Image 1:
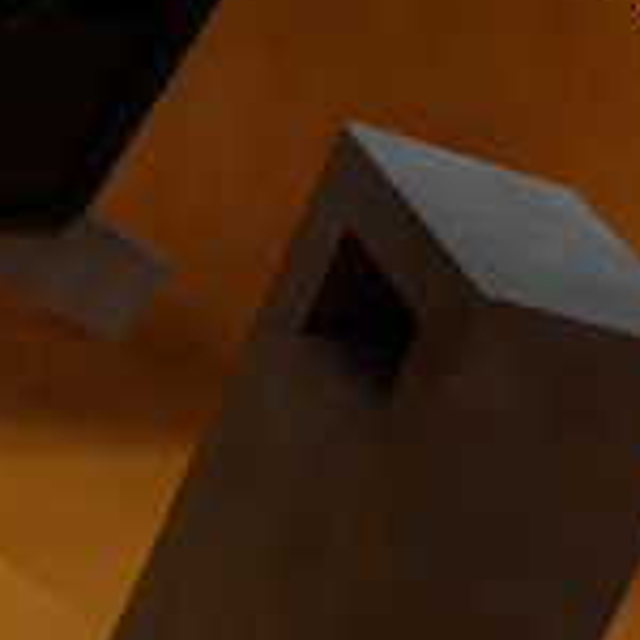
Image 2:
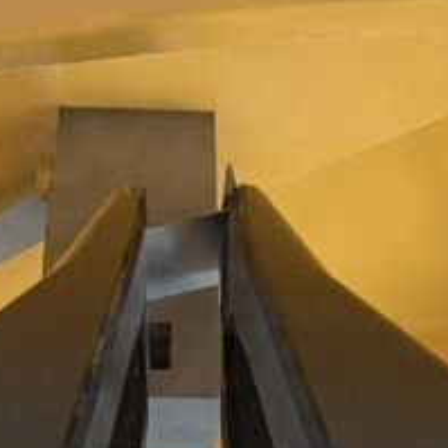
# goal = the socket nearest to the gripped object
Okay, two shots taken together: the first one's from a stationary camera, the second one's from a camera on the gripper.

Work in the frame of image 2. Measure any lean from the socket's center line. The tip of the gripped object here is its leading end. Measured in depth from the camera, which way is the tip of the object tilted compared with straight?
Away from the camera

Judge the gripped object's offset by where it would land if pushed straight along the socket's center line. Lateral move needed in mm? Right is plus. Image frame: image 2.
-8.0 mm

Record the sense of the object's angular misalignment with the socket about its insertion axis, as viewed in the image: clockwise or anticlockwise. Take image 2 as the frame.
anticlockwise

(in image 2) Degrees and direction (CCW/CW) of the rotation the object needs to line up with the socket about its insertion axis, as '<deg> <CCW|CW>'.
15 CW

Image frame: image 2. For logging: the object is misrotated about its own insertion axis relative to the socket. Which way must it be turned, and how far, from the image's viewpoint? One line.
clockwise 15 degrees

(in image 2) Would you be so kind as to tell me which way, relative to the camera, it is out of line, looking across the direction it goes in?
Away from the camera

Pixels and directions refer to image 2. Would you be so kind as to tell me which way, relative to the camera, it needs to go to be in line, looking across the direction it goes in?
Toward the camera

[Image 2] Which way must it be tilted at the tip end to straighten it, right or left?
left

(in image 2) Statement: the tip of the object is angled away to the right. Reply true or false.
true

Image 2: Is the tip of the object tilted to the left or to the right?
The tip is tilted to the right.
